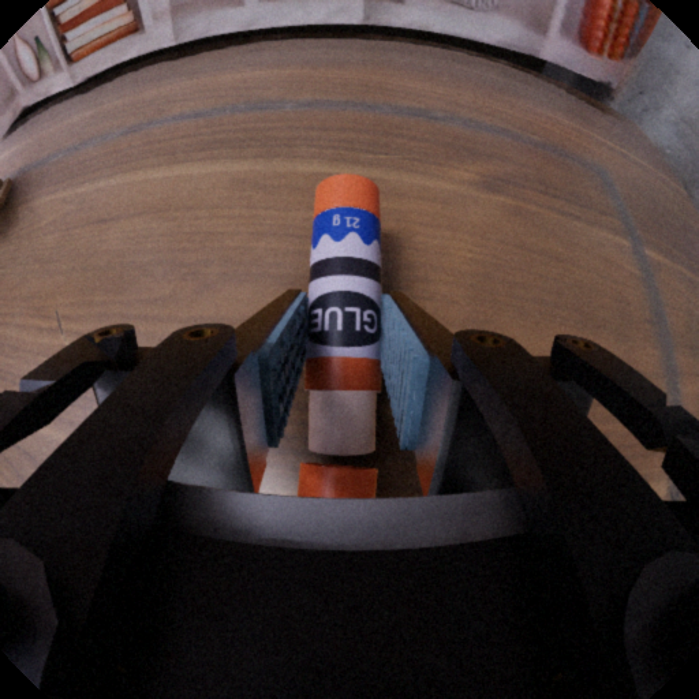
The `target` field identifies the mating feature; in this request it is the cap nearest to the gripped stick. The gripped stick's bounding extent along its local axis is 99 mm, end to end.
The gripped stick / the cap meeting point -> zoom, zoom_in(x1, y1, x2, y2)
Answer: zoom_in(180, 210, 490, 520)
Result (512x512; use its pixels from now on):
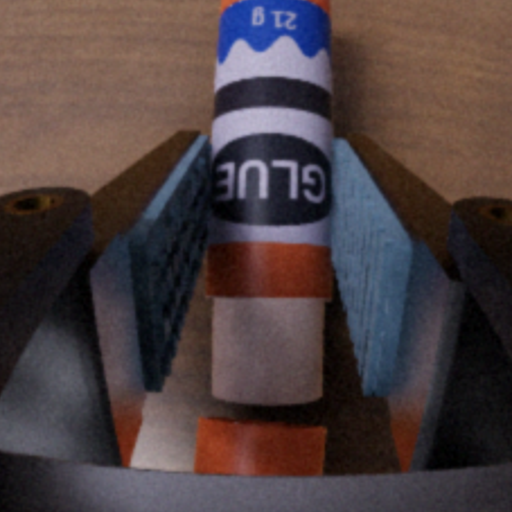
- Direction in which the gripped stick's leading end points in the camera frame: [-0.02, 0.99, -0.13]
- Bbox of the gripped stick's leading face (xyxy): [212, 385, 321, 405]
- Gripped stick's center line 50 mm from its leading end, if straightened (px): [287, 174]
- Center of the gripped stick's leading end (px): [266, 394]
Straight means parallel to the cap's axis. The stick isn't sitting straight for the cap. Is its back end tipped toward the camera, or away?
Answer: Toward
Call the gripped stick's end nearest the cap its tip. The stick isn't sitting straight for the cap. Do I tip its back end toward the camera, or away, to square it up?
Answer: Away
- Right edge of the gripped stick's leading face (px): [321, 395]
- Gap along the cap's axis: 0.0060 m
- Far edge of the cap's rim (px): [262, 421]
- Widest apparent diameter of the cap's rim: 114 px
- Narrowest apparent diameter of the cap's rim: 4 px
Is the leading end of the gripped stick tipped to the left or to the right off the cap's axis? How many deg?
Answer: Right, 4°
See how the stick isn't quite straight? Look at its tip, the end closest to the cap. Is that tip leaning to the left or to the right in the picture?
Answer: Right
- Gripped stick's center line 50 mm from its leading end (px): [271, 158]
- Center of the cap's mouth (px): [262, 423]
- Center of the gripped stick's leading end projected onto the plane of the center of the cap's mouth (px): [264, 422]
